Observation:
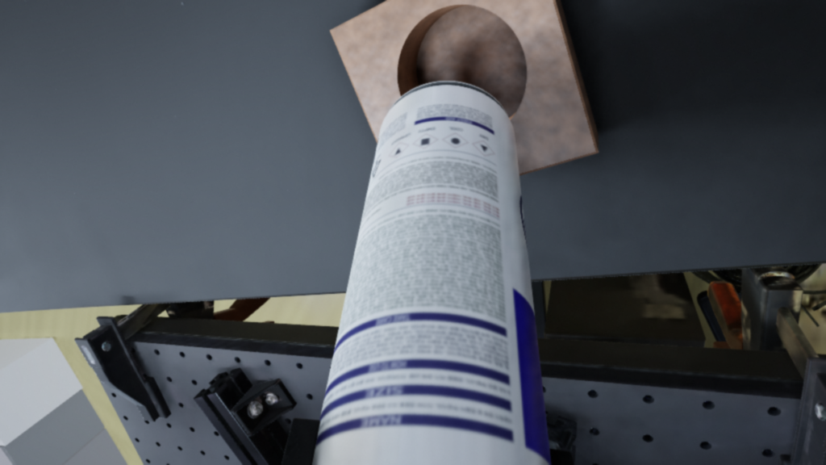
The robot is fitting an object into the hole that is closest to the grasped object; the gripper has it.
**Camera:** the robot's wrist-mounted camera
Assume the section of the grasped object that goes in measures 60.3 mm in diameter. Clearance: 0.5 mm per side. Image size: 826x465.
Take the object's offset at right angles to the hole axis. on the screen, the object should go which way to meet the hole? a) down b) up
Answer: b
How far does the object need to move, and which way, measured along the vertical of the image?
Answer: 24.2 mm toward the top
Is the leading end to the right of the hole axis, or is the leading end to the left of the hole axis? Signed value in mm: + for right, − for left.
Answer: -0.6
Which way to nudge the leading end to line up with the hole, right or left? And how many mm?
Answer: right, 0.6 mm
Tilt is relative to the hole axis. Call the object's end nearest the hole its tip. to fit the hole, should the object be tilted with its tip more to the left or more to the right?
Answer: right
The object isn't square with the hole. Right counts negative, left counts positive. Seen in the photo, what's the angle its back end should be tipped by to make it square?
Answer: 13°
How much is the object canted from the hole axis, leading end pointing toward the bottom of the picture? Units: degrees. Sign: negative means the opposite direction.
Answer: -22
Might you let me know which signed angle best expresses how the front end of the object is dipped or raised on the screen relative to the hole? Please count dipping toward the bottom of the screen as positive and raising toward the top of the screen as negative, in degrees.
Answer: -22°
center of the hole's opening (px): [459, 77]
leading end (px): [446, 138]
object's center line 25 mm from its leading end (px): [444, 174]
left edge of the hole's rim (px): [397, 75]
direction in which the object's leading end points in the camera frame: [0.08, -0.74, 0.67]
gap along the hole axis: 17.4 mm
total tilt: 26 degrees
